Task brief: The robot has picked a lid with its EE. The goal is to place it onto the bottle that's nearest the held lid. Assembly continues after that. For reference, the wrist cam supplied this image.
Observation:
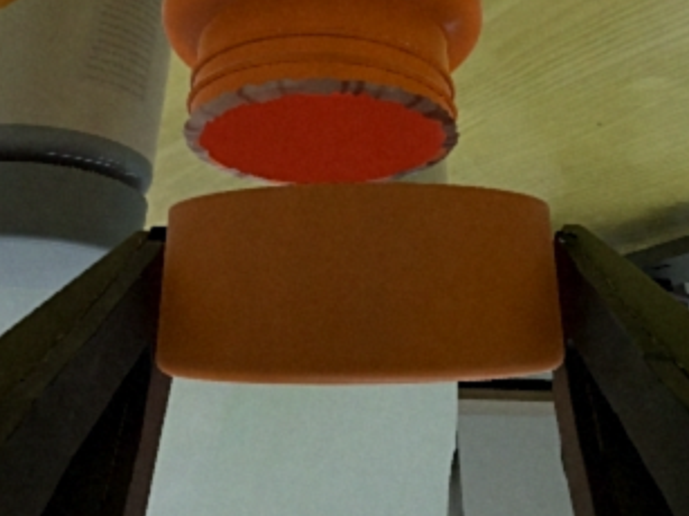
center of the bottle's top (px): [322, 145]
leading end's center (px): [359, 211]
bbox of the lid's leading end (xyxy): [169, 181, 548, 231]
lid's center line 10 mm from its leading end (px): [359, 292]
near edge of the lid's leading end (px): [365, 181]
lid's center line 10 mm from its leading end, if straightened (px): [360, 290]
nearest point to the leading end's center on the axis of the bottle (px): [321, 218]

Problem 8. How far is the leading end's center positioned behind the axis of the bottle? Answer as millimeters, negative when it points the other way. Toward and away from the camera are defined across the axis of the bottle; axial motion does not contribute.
-3.0

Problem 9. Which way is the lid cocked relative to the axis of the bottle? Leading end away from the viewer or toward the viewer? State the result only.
toward

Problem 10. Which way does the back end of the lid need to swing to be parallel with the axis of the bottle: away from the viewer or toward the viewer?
toward
